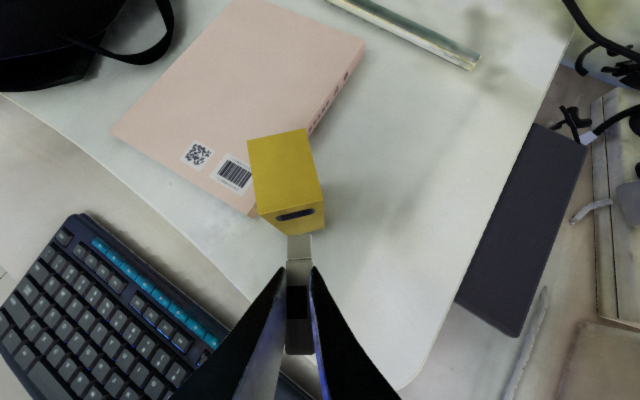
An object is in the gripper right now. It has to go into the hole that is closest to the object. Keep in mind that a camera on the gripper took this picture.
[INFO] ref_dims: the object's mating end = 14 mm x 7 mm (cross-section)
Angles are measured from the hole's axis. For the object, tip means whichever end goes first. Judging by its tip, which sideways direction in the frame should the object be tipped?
Left
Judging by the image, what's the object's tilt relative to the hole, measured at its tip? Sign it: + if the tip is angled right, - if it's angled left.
11°
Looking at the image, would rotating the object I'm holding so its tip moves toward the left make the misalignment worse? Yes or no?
No
